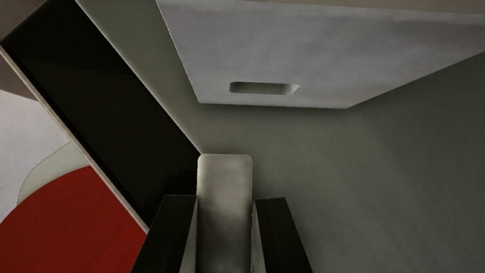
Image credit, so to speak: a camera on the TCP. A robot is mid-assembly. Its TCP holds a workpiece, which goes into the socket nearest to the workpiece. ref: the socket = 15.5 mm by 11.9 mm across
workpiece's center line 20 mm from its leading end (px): [223, 246]
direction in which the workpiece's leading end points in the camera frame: [0.02, -0.99, 0.16]
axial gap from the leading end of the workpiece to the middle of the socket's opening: 1.57 cm
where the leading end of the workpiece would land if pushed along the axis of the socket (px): [227, 87]
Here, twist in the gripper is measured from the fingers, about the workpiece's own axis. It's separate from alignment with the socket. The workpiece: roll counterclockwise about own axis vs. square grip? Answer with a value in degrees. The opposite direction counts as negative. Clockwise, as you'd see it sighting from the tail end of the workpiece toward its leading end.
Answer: 0.8
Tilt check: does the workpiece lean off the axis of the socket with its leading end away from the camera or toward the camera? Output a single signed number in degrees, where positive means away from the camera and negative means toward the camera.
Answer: 4.9
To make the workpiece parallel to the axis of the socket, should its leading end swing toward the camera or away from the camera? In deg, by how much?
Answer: toward, 4.9 degrees
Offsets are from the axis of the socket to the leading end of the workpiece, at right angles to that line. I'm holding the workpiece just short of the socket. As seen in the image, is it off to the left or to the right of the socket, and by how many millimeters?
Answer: To the left, 8.2 mm
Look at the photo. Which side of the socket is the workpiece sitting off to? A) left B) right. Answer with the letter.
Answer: A
